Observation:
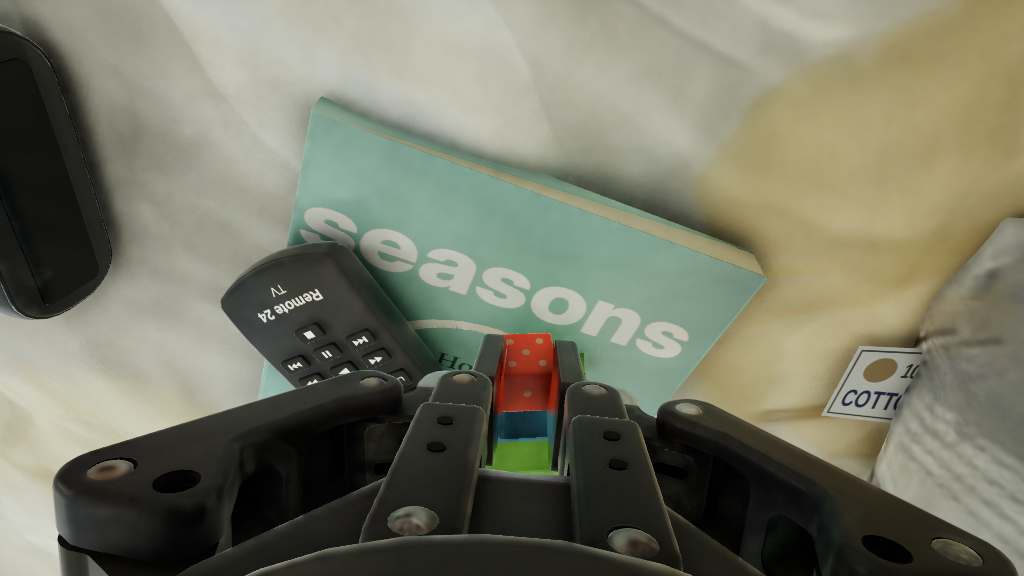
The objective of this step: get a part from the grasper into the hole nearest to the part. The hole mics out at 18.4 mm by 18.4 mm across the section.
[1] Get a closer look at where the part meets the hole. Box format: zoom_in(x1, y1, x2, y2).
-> zoom_in(460, 340, 630, 510)
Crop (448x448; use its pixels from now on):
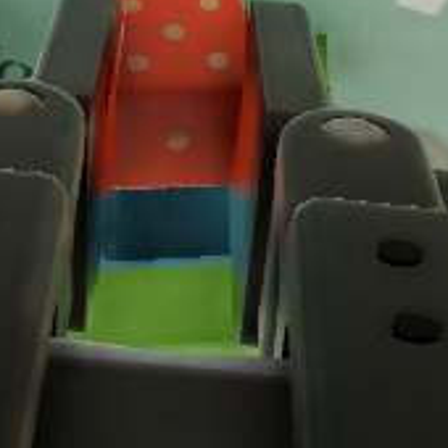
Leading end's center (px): [166, 134]
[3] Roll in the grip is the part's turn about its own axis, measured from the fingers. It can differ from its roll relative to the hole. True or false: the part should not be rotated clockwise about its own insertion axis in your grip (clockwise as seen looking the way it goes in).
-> False
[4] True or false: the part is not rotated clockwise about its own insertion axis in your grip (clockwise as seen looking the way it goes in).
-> True
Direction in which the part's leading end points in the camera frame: [-0.04, 0.77, 0.63]
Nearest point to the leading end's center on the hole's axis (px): [149, 111]
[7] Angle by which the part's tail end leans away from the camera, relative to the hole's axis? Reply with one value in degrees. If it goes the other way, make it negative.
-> 9.5
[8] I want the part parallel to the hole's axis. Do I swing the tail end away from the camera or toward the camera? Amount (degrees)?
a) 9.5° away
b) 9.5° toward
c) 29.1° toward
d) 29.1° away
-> b
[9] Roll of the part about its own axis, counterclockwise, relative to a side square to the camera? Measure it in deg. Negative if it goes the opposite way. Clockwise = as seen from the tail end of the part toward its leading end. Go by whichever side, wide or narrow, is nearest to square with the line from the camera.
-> 9.1
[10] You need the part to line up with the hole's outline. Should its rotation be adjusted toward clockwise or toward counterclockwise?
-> It should be adjusted toward clockwise.
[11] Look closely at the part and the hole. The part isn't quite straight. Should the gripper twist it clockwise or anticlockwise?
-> clockwise
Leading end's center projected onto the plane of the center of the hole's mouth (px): [192, 208]
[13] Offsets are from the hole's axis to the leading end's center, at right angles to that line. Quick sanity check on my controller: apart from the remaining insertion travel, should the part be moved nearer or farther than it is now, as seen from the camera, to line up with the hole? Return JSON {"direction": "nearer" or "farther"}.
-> {"direction": "farther"}
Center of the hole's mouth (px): [176, 187]
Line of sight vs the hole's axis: 26.8°
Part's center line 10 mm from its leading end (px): [171, 72]
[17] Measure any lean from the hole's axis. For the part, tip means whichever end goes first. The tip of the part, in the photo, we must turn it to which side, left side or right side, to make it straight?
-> right
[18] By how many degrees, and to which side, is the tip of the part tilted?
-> 15.5° to the left
